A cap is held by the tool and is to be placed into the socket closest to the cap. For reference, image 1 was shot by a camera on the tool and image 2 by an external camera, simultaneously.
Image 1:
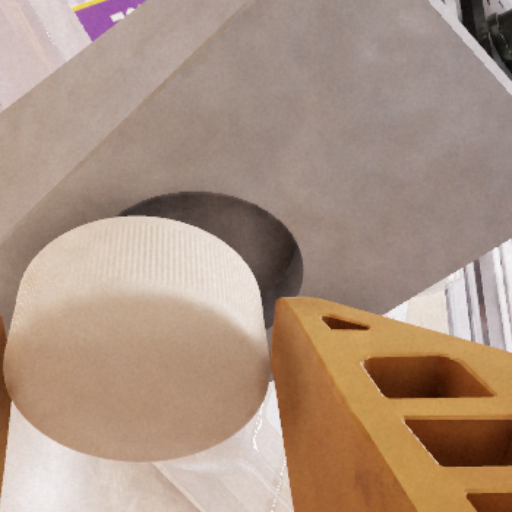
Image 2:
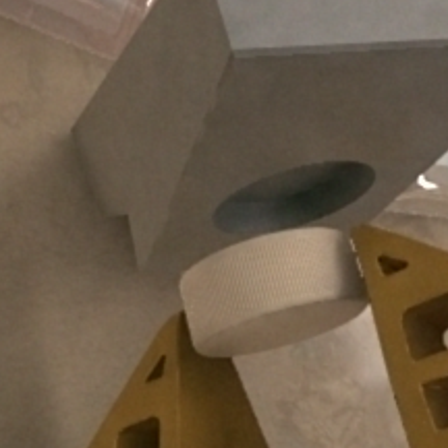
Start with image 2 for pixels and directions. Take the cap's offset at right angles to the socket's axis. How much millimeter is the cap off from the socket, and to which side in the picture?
10 mm to the left
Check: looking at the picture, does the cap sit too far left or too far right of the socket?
Too far left
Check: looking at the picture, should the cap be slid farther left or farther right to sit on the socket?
Farther right
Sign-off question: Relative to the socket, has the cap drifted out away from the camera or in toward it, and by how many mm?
In toward the camera, 2 mm
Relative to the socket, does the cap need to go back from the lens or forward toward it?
Back from the lens, 2 mm.
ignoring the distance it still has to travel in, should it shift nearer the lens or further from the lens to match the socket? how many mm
further from the lens, 2 mm
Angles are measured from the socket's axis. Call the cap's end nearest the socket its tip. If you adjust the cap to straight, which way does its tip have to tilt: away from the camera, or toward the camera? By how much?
Toward the camera, 2 degrees
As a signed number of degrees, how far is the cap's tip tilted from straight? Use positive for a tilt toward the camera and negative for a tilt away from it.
-2°
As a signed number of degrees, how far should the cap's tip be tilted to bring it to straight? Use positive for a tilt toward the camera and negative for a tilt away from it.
+2°
